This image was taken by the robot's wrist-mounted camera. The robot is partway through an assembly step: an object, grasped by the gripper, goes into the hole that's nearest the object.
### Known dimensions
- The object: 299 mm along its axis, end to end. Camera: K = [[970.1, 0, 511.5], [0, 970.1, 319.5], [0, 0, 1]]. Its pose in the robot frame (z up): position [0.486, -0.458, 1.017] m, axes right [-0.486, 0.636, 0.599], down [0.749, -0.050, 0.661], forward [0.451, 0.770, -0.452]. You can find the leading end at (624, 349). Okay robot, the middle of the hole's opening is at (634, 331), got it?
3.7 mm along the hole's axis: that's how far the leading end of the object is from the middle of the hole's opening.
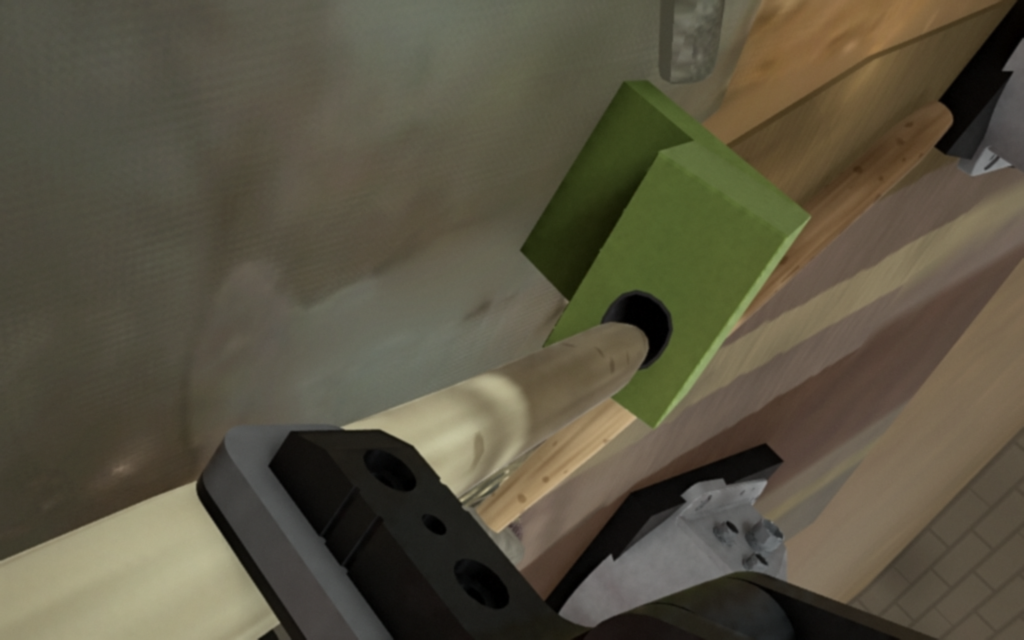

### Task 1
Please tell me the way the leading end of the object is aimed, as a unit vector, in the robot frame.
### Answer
[0.16, 0.95, -0.28]
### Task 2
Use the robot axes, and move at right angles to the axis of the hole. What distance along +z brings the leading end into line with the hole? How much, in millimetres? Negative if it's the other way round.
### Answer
-1
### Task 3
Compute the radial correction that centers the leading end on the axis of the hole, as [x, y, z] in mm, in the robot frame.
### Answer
[-5.1, -0.4, -1.3]
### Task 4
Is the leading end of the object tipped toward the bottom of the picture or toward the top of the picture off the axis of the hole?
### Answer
down
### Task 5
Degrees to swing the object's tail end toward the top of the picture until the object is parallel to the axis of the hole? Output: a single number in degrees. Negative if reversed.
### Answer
-8
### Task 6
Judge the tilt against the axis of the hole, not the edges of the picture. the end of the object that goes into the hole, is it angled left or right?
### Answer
left
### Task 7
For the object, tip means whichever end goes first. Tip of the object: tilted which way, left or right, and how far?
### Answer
4° to the left
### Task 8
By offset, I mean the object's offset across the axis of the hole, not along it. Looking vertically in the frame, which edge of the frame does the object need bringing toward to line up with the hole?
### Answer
The top edge
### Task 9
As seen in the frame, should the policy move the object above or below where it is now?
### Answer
Above
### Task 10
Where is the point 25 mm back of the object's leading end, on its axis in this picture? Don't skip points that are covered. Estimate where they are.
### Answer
(601, 362)
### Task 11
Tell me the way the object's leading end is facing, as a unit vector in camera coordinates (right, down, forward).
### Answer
[0.36, -0.11, 0.93]
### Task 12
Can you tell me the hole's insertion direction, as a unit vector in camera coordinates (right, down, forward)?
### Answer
[0.43, -0.24, 0.87]
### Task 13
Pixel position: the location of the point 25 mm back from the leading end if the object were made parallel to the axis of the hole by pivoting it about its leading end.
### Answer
(594, 373)
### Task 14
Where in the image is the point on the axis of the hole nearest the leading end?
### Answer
(630, 334)
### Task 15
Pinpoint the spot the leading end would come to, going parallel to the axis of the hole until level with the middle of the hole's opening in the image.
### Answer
(629, 346)
